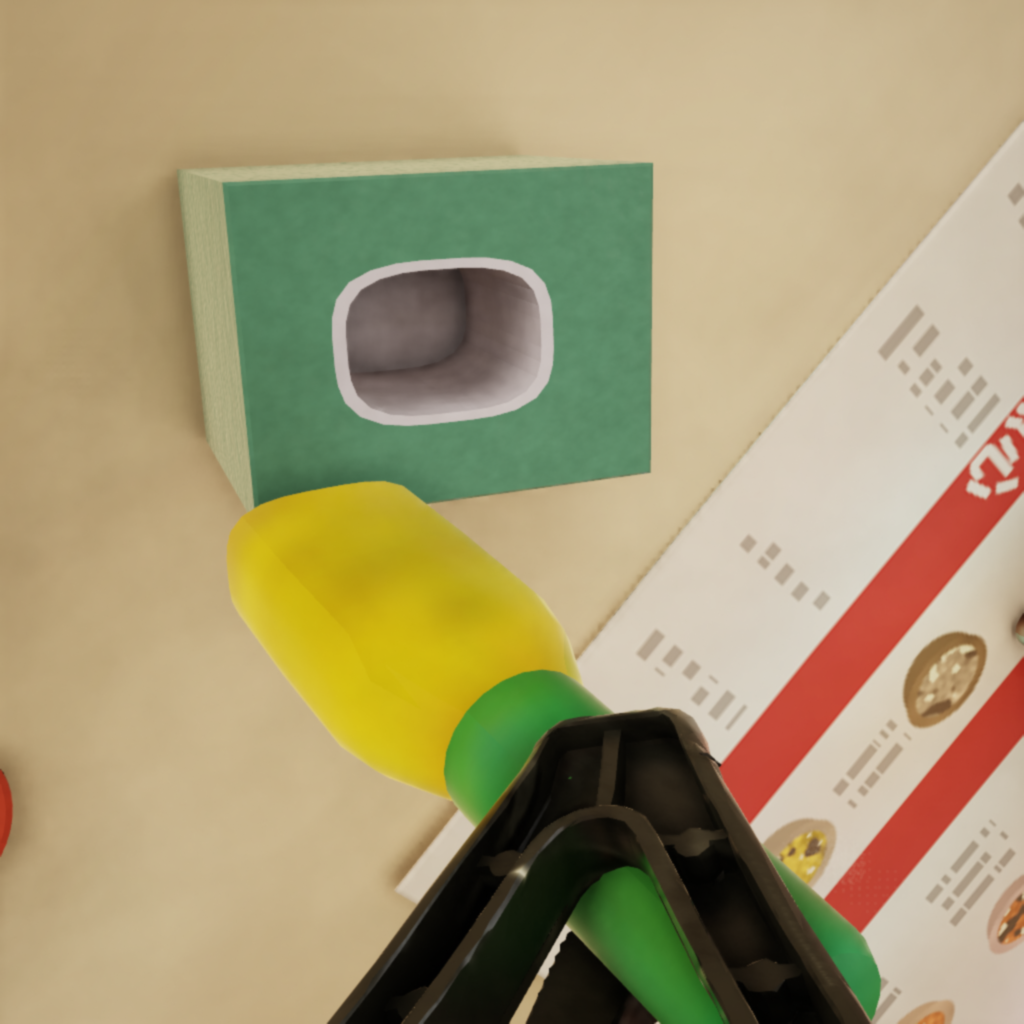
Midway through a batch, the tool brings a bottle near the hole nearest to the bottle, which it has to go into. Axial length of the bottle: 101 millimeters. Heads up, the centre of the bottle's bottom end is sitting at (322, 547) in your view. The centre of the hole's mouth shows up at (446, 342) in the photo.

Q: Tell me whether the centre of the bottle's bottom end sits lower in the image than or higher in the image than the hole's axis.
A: Lower
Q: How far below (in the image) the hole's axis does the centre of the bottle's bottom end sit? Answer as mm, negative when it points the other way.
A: +24.8
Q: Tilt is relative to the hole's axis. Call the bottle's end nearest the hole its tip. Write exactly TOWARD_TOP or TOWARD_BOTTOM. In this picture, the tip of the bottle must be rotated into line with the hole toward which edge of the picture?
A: TOWARD_BOTTOM
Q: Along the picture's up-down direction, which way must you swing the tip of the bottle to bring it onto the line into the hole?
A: Downward
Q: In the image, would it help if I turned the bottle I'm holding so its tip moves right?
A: Yes
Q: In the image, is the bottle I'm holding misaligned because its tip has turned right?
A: No
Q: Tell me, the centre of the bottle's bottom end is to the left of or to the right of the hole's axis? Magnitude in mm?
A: Left, 24.7 mm
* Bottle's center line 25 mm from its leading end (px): (397, 624)
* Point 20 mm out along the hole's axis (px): (490, 364)
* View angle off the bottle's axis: 32°
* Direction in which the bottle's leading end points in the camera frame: [-0.50, -0.36, 0.79]
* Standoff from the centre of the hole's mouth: 18.1 mm
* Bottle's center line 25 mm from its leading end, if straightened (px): (366, 610)
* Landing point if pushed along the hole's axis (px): (297, 511)
